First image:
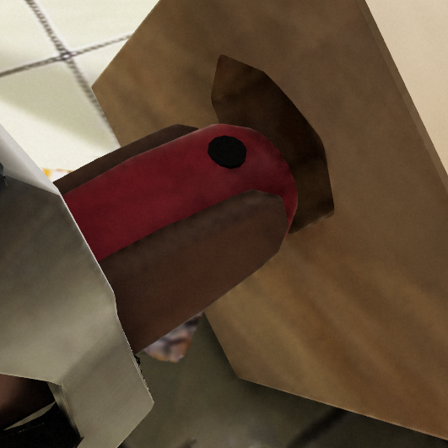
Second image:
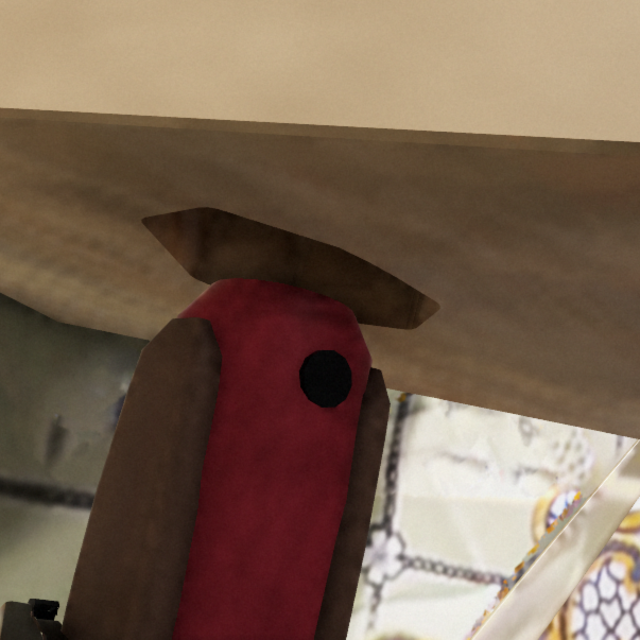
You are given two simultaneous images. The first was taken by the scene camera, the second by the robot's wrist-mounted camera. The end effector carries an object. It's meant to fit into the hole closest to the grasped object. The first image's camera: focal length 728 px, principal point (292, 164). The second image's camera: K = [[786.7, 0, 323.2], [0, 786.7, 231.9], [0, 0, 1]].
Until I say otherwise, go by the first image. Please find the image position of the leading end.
(268, 171)

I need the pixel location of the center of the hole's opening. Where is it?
(267, 147)

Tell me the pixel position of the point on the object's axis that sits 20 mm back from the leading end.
(175, 225)

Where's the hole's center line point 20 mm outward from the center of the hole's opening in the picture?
(169, 196)

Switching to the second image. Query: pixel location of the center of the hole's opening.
(287, 276)

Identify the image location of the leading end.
(284, 295)

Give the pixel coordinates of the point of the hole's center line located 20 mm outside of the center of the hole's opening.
(236, 446)

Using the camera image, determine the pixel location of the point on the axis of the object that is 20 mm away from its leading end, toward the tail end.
(247, 462)

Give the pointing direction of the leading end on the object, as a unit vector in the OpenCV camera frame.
[0.20, -0.92, 0.33]

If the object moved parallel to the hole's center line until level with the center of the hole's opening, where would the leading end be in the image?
(287, 286)

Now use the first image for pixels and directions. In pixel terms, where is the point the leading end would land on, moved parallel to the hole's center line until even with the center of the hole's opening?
(273, 169)

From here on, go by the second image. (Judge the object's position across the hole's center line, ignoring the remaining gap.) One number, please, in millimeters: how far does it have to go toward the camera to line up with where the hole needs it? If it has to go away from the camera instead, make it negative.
+4.3 mm

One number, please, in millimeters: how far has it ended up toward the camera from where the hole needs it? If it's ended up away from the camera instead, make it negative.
-4.3 mm

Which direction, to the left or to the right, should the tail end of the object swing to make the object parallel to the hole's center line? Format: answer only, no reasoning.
left
